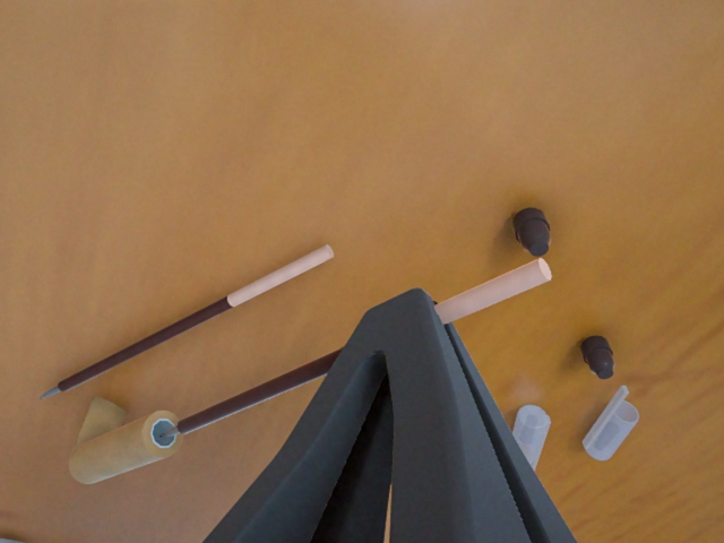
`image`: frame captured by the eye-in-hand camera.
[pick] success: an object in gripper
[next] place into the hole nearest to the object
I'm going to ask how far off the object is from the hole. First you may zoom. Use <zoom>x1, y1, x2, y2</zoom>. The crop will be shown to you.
<zoom>100, 380, 220, 500</zoom>
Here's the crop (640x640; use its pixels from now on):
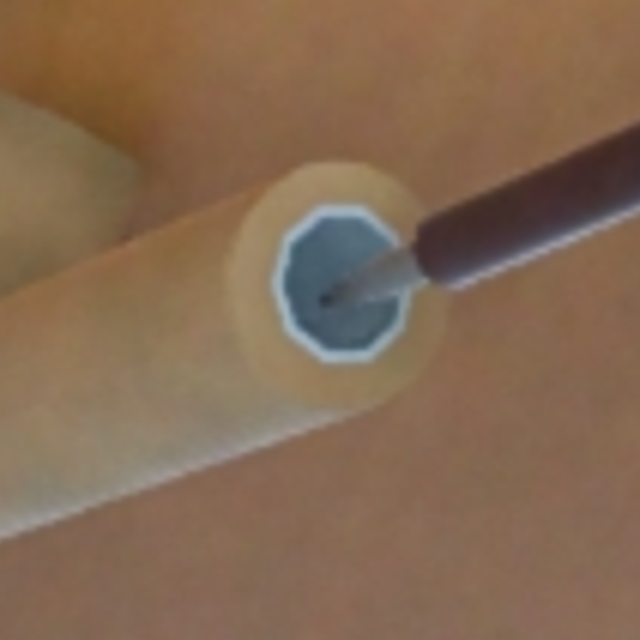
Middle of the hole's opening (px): (344, 283)
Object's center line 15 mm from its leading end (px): (480, 234)
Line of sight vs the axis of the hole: 33°
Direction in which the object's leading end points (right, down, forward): [-0.72, 0.39, 0.58]

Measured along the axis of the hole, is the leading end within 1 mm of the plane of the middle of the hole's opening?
Yes
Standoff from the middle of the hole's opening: 1 mm
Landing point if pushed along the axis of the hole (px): (314, 306)

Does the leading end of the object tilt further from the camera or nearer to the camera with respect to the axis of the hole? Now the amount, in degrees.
0°

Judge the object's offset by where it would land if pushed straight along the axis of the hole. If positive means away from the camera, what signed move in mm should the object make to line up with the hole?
+2 mm

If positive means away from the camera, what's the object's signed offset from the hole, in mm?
-2 mm
